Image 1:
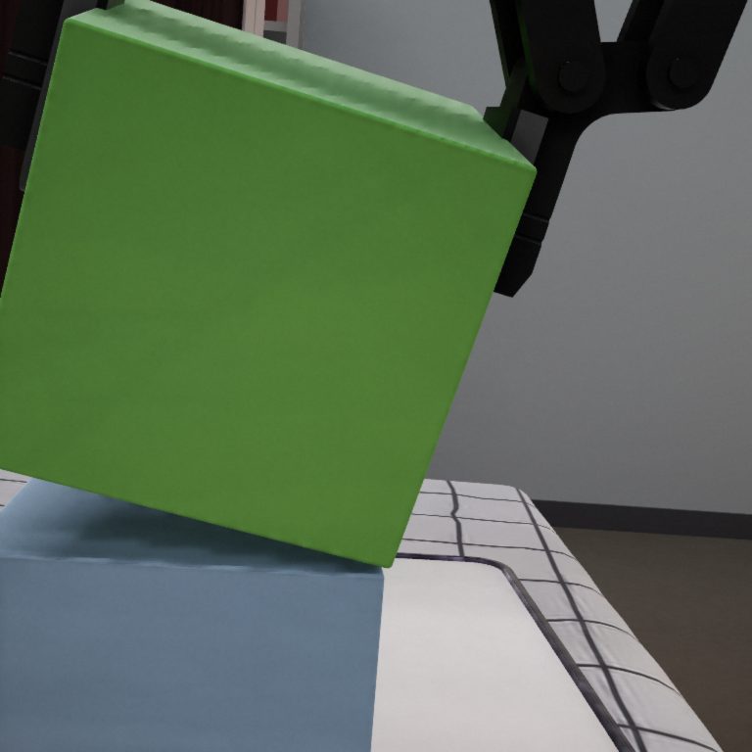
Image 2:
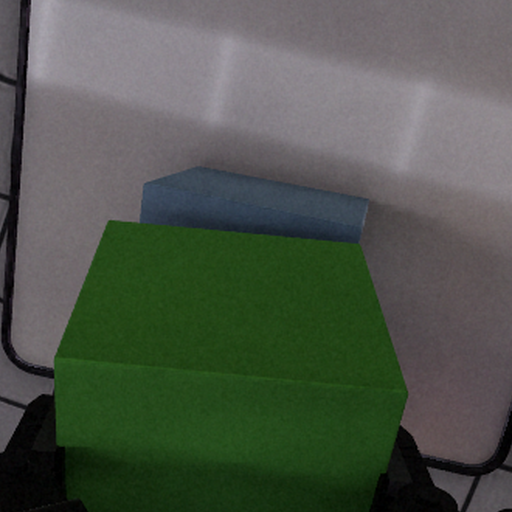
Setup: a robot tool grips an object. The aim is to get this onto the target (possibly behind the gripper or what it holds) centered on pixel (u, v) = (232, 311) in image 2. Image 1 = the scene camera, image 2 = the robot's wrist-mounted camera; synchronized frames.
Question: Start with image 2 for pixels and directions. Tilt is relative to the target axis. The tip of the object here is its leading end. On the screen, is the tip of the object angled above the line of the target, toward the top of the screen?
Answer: Yes
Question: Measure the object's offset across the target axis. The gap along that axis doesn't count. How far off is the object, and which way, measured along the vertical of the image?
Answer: 3.5 mm toward the bottom
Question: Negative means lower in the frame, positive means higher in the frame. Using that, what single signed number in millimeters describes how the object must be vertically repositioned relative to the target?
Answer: +3.5 mm
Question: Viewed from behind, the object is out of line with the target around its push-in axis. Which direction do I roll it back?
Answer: Clockwise
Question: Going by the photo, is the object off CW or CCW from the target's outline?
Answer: It's off 3° CCW.
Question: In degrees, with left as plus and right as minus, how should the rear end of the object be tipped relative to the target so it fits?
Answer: +10°
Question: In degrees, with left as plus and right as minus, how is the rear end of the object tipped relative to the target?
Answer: -10°
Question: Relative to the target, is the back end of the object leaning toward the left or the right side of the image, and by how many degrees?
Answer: Toward the right side, 10 degrees
